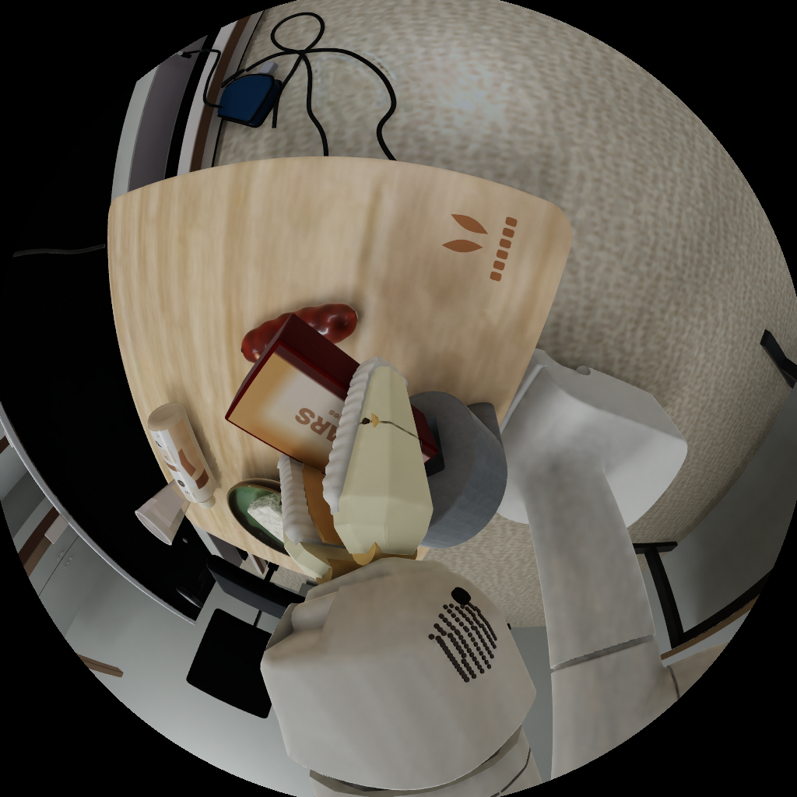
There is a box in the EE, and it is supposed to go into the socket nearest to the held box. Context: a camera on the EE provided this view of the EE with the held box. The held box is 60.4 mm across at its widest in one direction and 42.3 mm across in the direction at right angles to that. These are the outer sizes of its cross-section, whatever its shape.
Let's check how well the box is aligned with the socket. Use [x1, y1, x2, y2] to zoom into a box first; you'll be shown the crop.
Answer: [210, 260, 540, 590]
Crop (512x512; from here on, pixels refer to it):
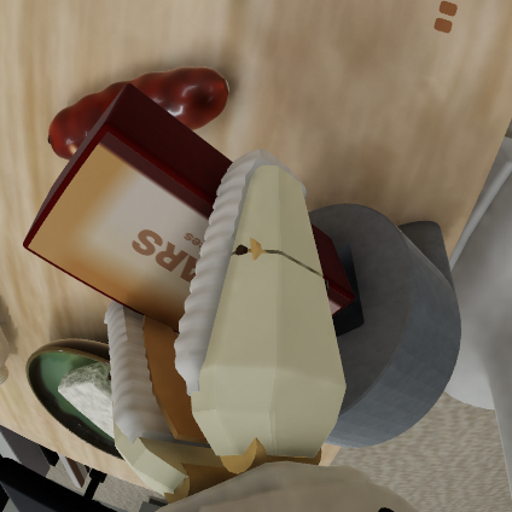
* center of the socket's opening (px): [301, 308]
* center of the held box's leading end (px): [296, 305]
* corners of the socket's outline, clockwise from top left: [253, 295], [349, 242], [364, 324], [254, 371]
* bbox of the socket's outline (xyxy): [253, 242, 364, 371]
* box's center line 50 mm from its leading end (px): [213, 254]
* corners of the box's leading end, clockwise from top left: [249, 309], [332, 238], [357, 299], [258, 373]
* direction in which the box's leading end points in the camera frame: [0.69, 0.53, 0.50]
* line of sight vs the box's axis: 53 deg
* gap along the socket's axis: 3.5 mm
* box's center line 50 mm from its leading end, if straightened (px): [217, 257]
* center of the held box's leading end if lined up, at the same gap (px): [296, 305]
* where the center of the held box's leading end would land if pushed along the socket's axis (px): [301, 308]
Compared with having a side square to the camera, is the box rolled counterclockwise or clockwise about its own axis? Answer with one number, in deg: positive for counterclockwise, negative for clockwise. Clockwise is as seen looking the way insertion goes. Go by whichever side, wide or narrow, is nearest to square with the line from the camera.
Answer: -31
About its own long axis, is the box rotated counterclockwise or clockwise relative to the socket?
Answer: counterclockwise
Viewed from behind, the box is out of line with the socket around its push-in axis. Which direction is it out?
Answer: Counterclockwise
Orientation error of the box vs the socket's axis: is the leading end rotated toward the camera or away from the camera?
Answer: toward
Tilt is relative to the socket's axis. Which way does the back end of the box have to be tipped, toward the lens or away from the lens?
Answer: Toward the lens
